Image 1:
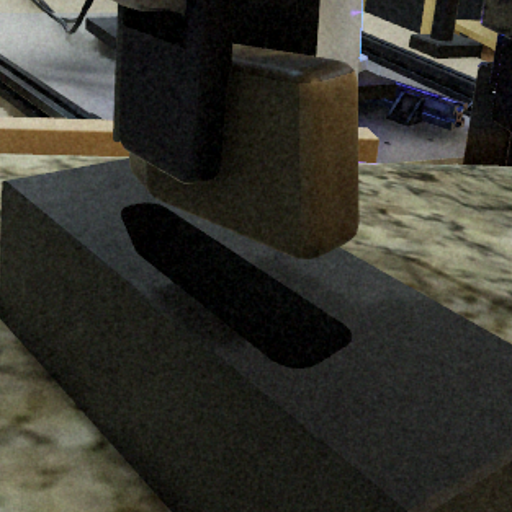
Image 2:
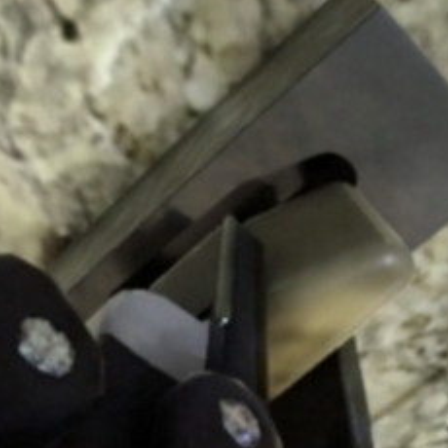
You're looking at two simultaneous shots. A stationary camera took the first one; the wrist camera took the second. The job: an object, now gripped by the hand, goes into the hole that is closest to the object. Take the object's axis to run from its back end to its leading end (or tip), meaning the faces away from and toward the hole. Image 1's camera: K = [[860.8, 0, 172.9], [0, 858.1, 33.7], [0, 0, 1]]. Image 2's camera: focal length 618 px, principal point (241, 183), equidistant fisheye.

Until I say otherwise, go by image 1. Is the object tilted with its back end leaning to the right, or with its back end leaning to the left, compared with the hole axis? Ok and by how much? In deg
7° left
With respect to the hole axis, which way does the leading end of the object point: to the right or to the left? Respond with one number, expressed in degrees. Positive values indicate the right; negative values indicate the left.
+7
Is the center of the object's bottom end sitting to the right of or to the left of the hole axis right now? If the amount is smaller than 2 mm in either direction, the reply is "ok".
ok
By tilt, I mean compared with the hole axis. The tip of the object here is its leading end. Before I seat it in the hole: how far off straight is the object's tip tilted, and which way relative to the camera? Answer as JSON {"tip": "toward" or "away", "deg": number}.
{"tip": "toward", "deg": 6}
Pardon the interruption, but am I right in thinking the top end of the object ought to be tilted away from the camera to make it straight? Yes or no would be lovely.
No
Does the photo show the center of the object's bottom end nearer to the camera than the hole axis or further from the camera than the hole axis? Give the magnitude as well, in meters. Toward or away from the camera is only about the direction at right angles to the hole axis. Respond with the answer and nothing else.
0.0006 m further
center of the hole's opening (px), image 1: (210, 271)
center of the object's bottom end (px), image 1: (219, 210)
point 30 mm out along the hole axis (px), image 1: (225, 101)
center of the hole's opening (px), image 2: (224, 246)
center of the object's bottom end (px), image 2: (226, 282)
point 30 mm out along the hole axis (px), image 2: (220, 353)
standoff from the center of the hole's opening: 0.0109 m
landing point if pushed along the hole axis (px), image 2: (227, 249)
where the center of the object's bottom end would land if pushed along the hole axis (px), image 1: (213, 270)
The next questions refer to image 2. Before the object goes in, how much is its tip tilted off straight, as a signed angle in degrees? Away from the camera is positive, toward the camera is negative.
+7°
